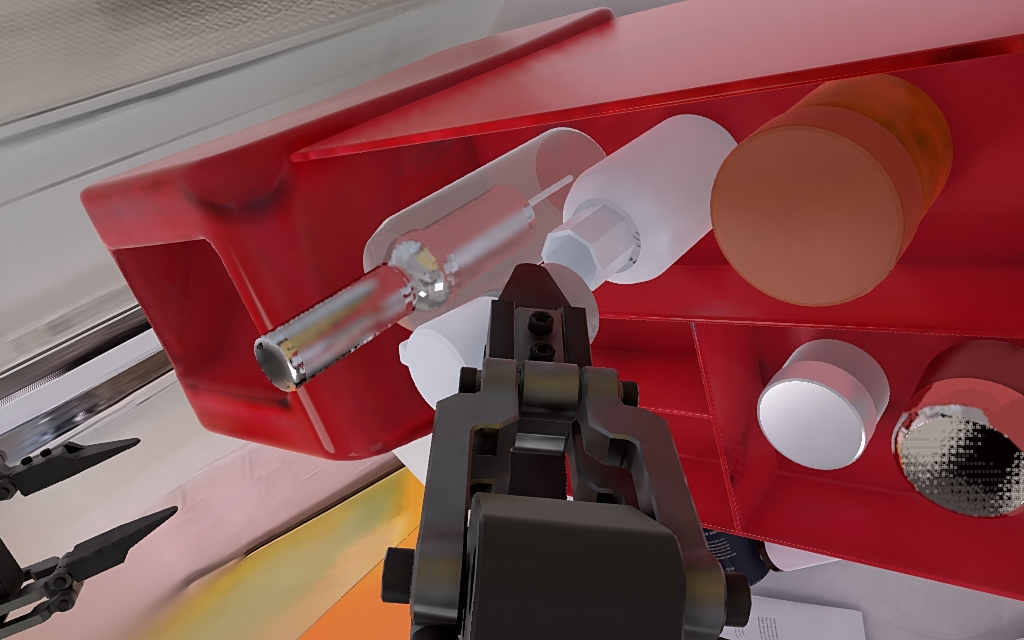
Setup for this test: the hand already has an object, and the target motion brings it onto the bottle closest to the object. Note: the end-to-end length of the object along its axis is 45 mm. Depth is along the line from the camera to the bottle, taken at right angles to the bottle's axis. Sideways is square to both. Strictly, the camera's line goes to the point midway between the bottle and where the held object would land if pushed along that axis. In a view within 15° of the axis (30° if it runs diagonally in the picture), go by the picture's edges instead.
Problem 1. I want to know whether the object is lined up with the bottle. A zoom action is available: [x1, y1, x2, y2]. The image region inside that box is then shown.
[360, 140, 740, 520]
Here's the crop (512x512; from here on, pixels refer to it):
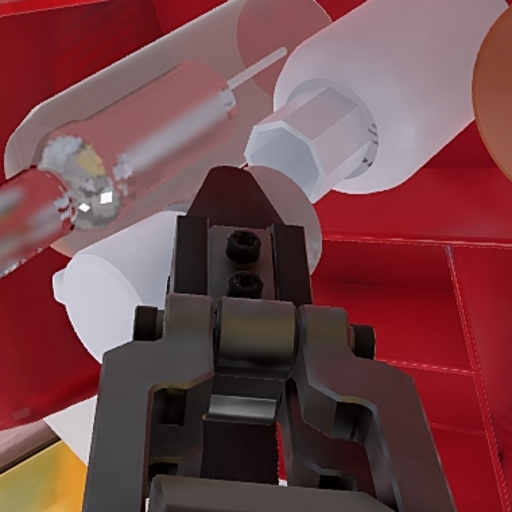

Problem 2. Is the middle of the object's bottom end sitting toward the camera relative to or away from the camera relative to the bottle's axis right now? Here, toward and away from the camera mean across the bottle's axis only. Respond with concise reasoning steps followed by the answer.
Leading end at (274, 223), bottle at (284, 164)
Gap along the axis ≈ 15.6 mm
Pushed straight on, it lands at (316, 189)
Its miss has a component of 9.9 px toward the camera
Scale that way ≈ 3.55 px/mm
Offset = 9.9 / 3.55 = 2.8 mm
Answer: Toward

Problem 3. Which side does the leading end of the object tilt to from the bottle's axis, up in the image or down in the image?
Down

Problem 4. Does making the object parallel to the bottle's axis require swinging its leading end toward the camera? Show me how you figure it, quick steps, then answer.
Leading end at (274, 223)
30 mm back along its center line: (166, 283)
If it were straight, that would be at (181, 299)
The difference has a component of 2.7 px away from the camera
At about 3.45 px/mm, that's 2.7 / 3.45 = 0.8 mm
Its rear end leans asin(0.8 / 30) = 2° that way, so its leading end points toward the camera
Answer: No

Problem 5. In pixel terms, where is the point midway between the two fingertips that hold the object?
(222, 221)

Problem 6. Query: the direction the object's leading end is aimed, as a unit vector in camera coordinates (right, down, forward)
[0.69, -0.37, 0.63]

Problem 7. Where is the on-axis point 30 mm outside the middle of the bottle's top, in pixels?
(197, 230)
